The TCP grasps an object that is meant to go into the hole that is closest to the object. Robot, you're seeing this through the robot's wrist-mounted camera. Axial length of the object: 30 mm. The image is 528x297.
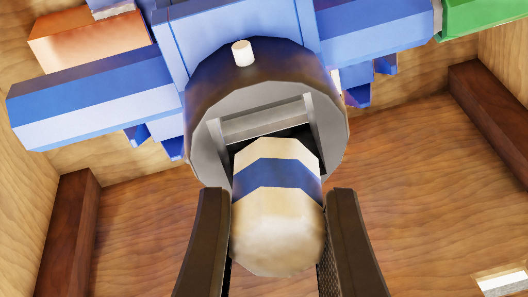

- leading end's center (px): x=275, y=164
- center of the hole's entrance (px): x=270, y=149
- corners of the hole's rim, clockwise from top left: x=204, y=120, x=310, y=91, x=327, y=173, x=235, y=199
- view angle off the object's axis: 42°
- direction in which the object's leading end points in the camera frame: [0.00, -0.64, 0.76]
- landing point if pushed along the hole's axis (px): x=272, y=153
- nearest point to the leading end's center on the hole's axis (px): x=273, y=160
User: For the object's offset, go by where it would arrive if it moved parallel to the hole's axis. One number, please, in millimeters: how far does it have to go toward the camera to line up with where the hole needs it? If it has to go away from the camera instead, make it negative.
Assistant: +1.8 mm
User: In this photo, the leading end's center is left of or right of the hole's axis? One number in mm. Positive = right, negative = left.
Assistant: +0.2
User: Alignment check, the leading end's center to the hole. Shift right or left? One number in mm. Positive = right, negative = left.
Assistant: -0.2
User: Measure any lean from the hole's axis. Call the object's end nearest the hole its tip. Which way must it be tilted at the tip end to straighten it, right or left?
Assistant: left
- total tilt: 9°
